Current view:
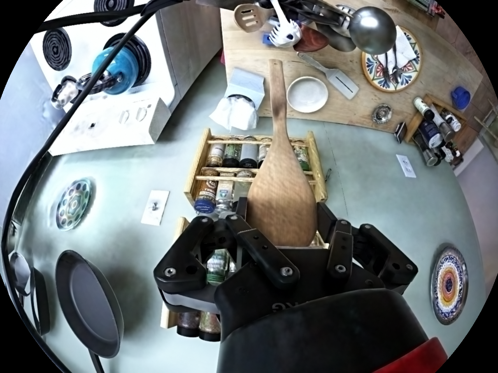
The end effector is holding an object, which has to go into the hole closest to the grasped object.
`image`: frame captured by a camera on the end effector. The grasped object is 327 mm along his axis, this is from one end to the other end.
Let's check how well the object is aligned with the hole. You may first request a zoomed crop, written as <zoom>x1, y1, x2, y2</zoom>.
<zoom>220, 10, 320, 110</zoom>
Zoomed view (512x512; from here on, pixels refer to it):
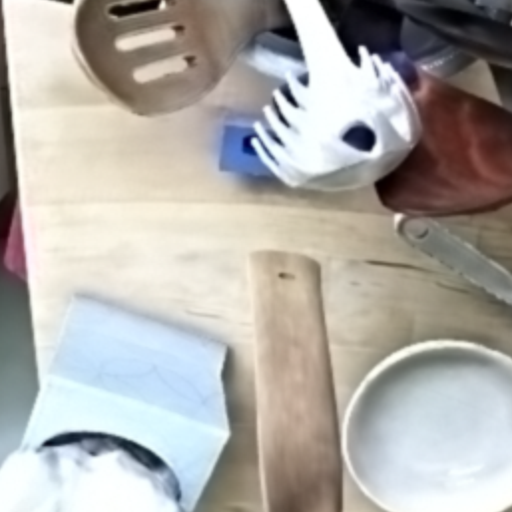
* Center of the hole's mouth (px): [270, 147]
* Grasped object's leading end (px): [282, 260]
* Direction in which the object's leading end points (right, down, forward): [0.07, -0.90, 0.43]
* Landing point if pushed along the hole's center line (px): [264, 150]
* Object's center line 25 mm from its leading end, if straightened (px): [286, 280]
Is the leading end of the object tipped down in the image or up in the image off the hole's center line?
Up
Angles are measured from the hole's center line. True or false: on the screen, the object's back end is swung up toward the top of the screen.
False
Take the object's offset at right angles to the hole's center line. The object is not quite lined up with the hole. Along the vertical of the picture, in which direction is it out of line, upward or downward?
Downward
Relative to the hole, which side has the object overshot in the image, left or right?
Left
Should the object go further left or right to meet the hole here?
right
